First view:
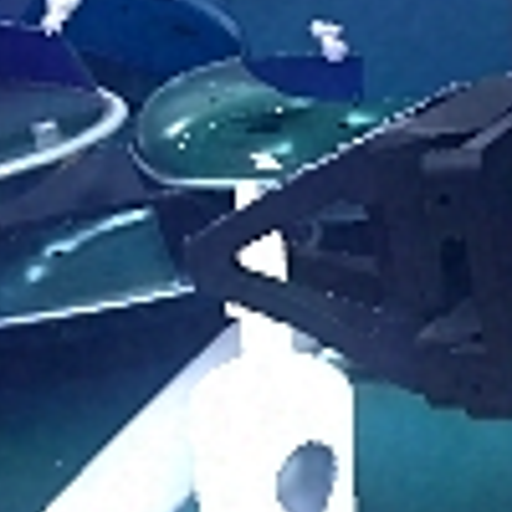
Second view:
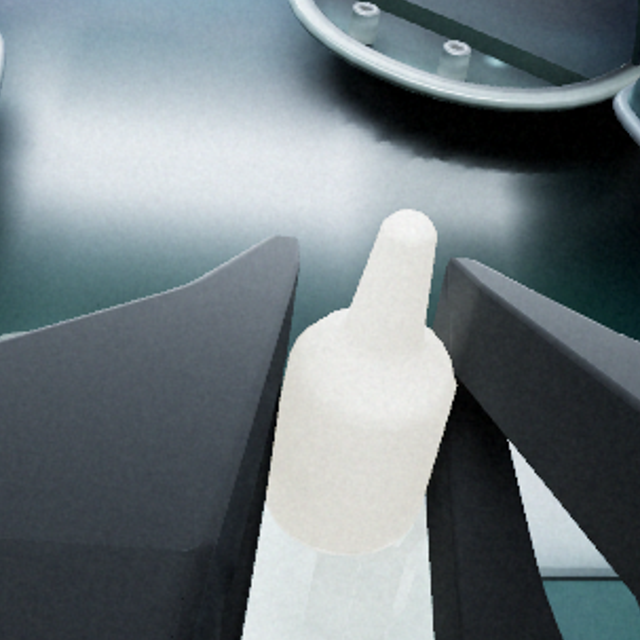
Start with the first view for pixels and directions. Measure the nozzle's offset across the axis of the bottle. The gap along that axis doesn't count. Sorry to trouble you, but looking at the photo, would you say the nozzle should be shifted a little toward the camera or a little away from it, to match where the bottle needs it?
away
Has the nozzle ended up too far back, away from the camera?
No
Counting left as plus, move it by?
-2.0 mm
